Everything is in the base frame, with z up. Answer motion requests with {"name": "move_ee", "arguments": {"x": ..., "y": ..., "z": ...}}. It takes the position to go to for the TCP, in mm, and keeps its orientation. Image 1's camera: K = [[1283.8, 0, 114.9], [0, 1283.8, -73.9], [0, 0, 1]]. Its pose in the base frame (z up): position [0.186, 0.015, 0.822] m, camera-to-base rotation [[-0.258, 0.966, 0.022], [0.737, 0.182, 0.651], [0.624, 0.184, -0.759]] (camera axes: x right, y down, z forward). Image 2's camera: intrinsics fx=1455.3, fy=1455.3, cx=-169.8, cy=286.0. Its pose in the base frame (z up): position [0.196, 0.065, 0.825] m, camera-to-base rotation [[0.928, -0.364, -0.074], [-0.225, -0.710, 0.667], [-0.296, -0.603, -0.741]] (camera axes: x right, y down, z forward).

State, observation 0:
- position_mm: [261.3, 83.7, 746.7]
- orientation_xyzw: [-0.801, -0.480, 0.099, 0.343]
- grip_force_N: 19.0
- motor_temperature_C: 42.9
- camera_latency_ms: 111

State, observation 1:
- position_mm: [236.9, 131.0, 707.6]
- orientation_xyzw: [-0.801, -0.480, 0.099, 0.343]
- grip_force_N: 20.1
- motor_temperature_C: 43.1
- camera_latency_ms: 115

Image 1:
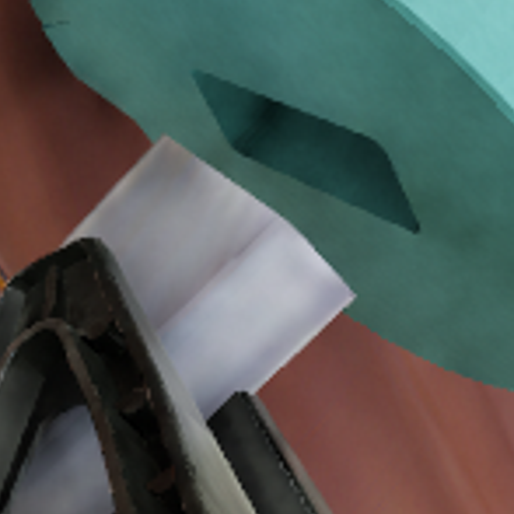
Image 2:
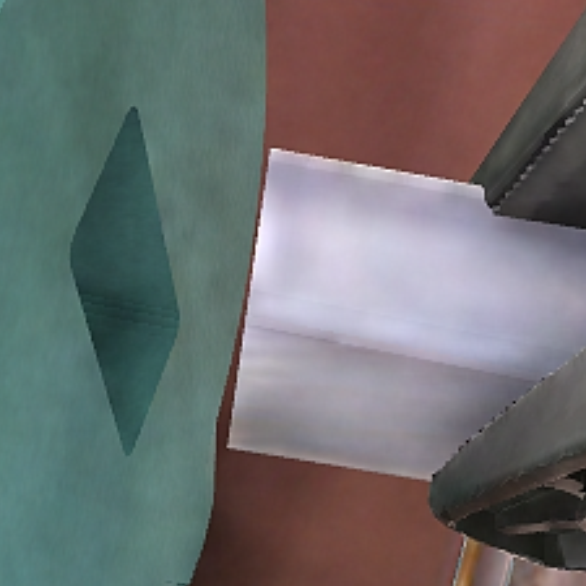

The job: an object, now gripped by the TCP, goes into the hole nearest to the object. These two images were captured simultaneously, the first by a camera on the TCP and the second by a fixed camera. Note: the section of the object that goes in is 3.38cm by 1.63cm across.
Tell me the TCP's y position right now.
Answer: 131.0
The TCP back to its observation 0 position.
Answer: {"name": "move_ee", "arguments": {"x": 261.3, "y": 83.7, "z": 746.7}}
